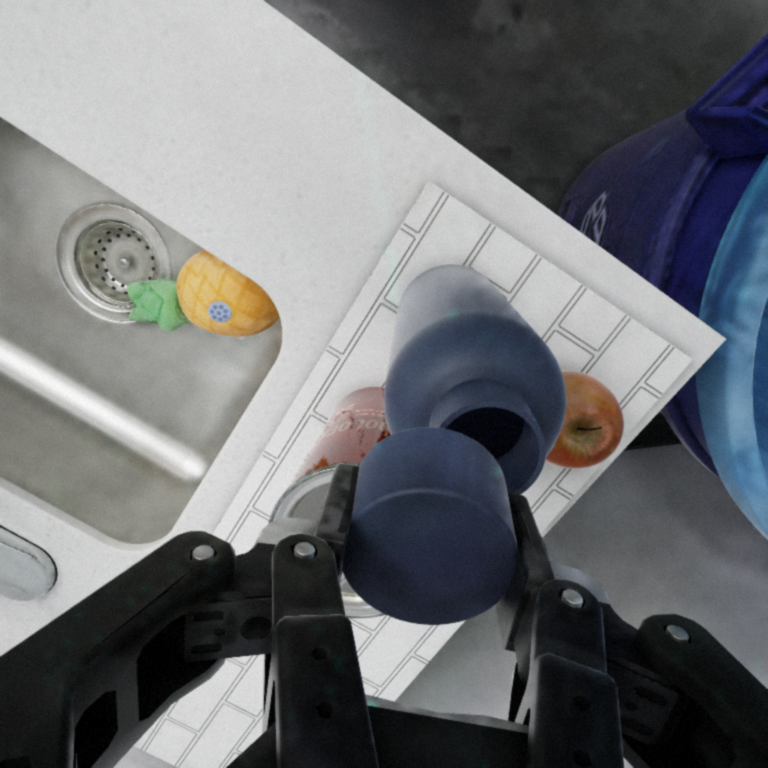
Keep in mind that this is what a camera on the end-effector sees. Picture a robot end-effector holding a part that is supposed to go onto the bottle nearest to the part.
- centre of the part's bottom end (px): (429, 490)
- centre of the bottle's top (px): (487, 454)
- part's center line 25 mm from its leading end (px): (427, 553)
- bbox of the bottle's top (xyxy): [431, 401, 545, 504]
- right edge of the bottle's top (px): (546, 446)
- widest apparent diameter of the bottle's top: 116 px
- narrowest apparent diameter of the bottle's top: 102 px
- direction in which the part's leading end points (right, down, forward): [0.09, -0.43, 0.90]
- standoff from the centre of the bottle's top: 22.7 mm
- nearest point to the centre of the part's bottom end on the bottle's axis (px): (497, 490)
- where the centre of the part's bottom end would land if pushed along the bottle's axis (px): (427, 454)
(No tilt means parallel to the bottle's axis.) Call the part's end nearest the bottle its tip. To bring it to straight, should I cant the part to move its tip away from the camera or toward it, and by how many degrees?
Tip away from the camera, 6.1°
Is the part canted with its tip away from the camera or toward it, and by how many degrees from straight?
Tip toward the camera, 6.1°
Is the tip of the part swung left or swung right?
It's swung right.
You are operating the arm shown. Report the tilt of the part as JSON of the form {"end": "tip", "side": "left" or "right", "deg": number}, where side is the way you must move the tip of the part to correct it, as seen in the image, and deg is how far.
{"end": "tip", "side": "left", "deg": 3.3}
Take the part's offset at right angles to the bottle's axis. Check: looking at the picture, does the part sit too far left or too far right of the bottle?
Too far left
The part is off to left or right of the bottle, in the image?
Left
